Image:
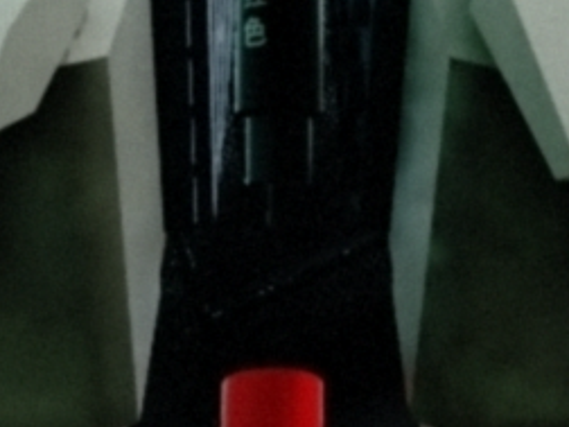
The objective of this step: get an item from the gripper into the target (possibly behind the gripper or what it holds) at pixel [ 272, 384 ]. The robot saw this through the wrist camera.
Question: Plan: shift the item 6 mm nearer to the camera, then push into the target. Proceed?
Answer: No. That move goes the wrong way. Swing the item's rear end 24.1° further from the camera, pivoting on its leading end. Move the item 6 mm further from the camera. Then guide it straight in.
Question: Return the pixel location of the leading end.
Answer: (277, 230)
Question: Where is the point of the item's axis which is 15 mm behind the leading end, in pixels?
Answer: (279, 81)
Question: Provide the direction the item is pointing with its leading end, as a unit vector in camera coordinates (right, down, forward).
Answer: [0.00, 0.96, -0.27]
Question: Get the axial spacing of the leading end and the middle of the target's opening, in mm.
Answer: 13 mm
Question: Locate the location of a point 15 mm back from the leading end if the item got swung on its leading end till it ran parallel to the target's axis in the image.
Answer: (280, 102)
